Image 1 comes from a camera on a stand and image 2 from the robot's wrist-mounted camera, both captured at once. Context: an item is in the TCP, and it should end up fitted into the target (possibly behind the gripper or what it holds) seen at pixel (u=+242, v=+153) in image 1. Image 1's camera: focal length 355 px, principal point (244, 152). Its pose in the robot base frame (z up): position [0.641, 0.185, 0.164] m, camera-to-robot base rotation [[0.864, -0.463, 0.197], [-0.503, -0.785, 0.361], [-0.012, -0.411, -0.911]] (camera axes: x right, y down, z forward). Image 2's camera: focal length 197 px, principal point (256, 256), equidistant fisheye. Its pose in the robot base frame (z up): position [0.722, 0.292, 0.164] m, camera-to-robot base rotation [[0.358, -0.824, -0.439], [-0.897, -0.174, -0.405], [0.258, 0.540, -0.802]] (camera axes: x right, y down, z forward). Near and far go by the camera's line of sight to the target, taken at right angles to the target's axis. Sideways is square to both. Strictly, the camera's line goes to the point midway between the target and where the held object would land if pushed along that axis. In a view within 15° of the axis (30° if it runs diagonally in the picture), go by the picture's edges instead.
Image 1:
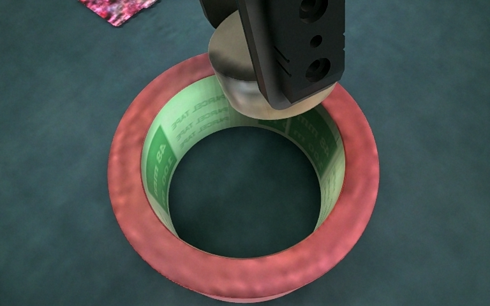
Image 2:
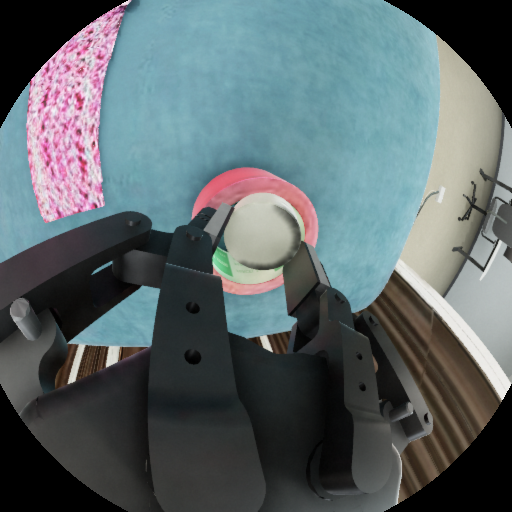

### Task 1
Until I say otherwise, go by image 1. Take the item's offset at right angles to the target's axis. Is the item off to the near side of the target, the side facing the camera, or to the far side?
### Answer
far

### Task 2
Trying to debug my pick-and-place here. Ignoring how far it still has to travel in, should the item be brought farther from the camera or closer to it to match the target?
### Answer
Closer

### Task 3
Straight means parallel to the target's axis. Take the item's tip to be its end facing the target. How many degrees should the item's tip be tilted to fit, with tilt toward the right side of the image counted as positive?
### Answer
-15°

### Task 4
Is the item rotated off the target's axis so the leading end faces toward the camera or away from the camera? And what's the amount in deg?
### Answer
11° toward

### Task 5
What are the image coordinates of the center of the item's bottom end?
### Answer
(279, 76)

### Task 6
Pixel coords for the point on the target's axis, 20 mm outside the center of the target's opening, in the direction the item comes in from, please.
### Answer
(241, 127)

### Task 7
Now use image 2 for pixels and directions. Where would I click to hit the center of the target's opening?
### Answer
(259, 245)

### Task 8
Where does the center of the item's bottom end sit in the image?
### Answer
(263, 225)

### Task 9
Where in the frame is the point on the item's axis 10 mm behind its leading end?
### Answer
(262, 232)

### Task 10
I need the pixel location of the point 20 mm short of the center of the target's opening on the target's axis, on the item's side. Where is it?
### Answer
(267, 260)

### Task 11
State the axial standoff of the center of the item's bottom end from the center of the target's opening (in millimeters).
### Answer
17.8

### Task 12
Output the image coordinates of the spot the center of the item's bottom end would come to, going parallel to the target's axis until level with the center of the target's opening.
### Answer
(255, 214)

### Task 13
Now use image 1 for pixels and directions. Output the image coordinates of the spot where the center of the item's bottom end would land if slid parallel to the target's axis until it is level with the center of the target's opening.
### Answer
(276, 103)

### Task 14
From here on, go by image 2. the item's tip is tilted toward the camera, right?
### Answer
no

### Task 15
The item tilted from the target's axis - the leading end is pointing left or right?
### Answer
Right
